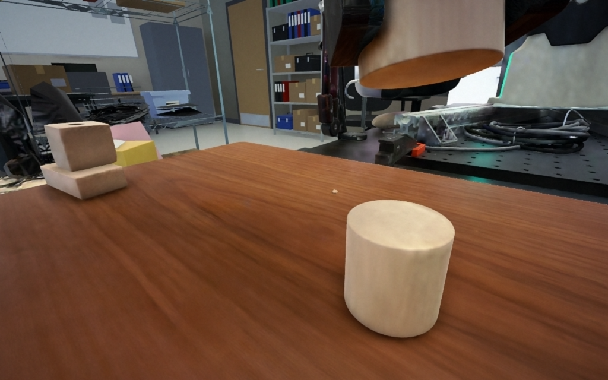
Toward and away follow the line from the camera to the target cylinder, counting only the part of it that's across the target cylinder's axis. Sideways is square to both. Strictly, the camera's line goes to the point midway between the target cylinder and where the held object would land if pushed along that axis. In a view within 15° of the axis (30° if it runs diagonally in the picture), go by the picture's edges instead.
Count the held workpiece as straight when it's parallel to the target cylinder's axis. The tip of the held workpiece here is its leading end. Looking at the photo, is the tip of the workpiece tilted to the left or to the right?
To the right.
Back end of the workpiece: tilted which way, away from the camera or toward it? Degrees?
Away from the camera, 11.4°
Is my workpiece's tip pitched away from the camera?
No.
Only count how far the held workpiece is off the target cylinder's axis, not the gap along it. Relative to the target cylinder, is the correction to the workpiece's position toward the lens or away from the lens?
Away from the lens
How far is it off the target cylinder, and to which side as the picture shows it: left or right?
2 mm to the right
